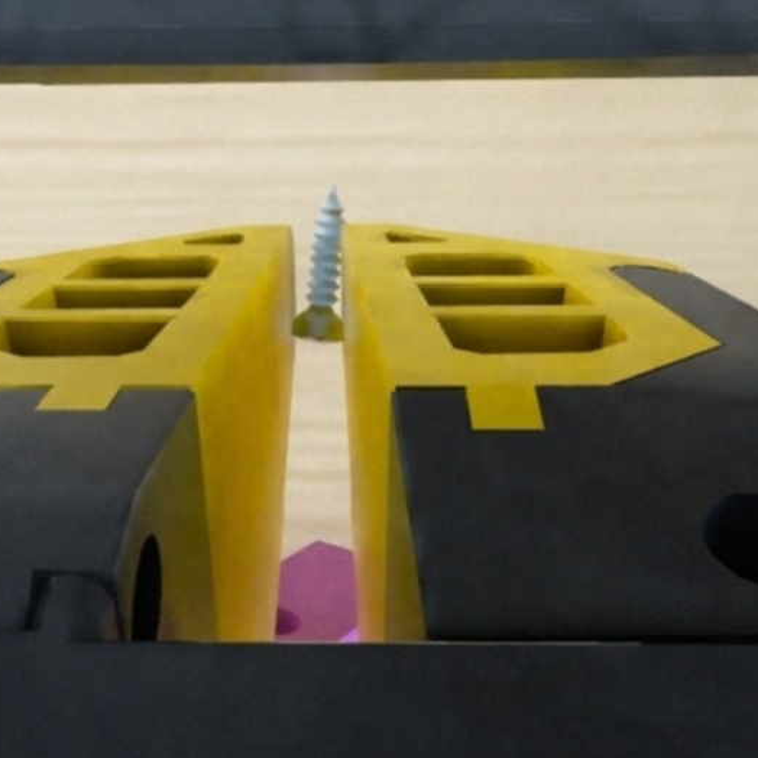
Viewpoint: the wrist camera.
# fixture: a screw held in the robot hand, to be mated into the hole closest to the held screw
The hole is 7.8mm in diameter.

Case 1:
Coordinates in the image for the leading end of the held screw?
[317, 339]
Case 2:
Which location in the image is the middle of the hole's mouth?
[267, 619]
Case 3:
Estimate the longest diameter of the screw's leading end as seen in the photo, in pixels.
68
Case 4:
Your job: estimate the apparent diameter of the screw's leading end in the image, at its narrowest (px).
13
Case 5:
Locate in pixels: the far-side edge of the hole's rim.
[269, 606]
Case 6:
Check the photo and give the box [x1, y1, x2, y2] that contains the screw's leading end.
[283, 332, 351, 347]
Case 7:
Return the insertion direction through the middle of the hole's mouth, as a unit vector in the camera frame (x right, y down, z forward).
[-0.12, 0.98, 0.17]
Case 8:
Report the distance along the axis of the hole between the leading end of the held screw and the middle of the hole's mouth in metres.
0.0338 m
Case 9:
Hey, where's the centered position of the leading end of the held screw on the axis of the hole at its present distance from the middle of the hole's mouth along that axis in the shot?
[303, 330]
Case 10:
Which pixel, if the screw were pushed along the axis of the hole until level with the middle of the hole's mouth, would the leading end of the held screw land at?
[279, 640]
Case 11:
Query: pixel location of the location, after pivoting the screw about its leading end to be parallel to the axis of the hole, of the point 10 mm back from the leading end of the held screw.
[329, 245]
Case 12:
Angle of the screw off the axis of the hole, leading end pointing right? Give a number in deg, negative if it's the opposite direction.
1
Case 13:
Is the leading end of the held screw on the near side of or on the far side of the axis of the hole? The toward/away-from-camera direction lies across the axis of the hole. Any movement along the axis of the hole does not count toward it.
Near side
